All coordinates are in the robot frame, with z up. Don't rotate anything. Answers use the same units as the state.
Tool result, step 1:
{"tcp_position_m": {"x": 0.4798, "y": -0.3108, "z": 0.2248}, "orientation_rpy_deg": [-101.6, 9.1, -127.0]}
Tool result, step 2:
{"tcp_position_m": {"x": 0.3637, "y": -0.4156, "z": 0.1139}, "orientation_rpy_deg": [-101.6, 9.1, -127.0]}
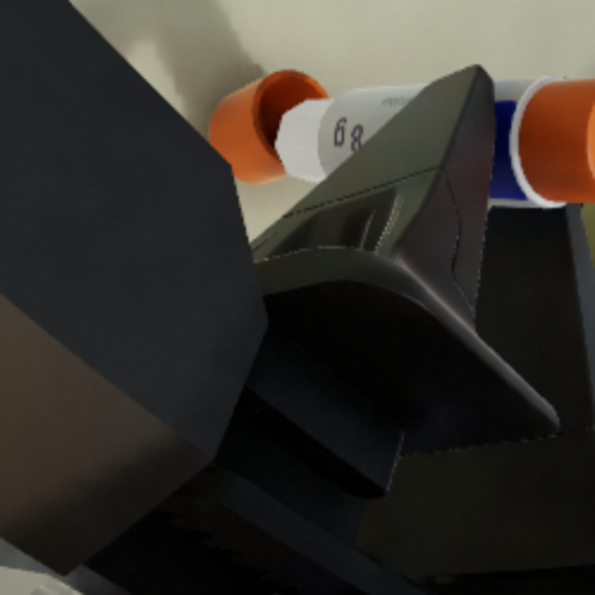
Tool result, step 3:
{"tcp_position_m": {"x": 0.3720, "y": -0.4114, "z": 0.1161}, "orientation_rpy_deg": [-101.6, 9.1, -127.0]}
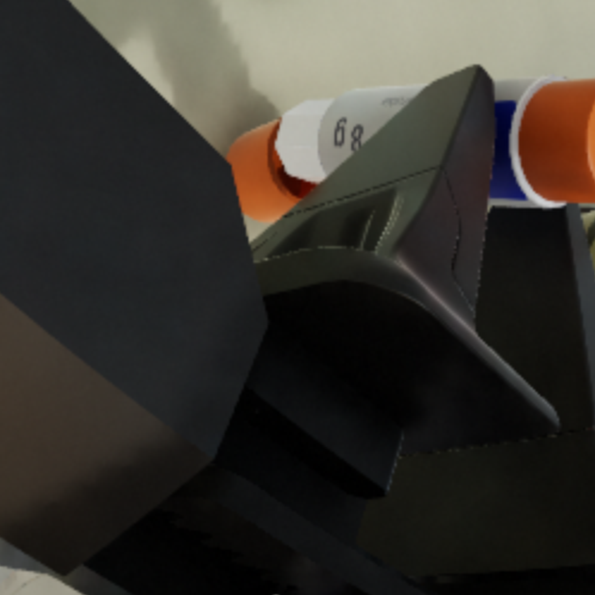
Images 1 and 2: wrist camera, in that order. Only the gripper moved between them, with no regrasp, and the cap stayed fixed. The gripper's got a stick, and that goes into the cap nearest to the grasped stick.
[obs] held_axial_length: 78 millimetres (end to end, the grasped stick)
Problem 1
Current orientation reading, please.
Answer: [-101.6, 9.1, -127.0]
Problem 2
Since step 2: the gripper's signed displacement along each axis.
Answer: {"x": 0.0083, "y": 0.0042, "z": 0.0022}
